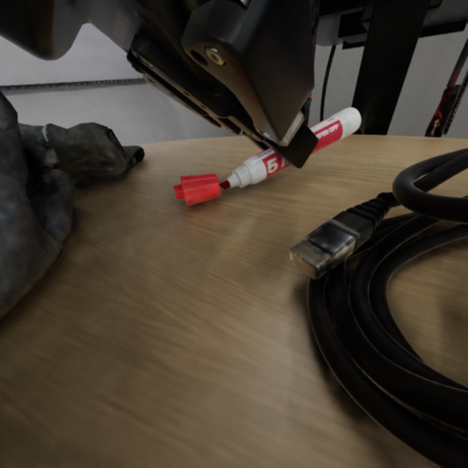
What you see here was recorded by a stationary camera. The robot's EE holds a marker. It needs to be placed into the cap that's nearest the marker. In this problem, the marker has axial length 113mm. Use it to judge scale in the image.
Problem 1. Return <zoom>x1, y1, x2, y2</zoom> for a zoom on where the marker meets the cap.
<zoom>200, 140, 300, 240</zoom>
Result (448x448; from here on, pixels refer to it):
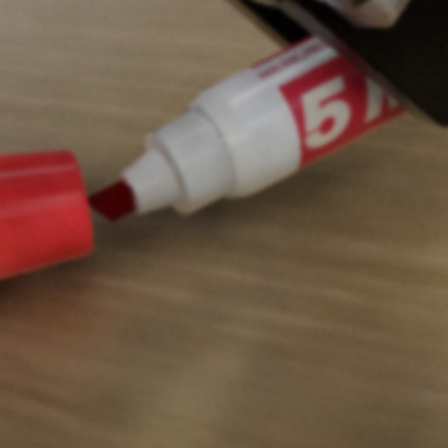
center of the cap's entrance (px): (79, 202)
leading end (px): (90, 210)
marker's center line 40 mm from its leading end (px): (316, 92)
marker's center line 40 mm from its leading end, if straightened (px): (342, 161)
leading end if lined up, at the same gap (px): (84, 201)
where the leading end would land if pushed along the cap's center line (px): (84, 211)
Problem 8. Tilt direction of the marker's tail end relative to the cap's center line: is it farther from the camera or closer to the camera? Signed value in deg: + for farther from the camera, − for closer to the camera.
3.5
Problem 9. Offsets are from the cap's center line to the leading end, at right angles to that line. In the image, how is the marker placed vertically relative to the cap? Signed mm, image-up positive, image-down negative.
-1.4 mm
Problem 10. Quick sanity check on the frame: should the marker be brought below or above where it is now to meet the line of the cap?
Above
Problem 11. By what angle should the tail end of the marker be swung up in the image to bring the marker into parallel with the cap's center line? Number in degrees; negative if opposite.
-15.6
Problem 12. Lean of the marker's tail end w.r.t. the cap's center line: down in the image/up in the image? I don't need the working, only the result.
up
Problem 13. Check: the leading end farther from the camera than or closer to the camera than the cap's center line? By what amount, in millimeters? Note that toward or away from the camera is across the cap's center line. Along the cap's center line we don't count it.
Hard to tell from this view: somewhere between 11.0 mm closer and 0.0 mm. I'd look again from closer, or from another side.
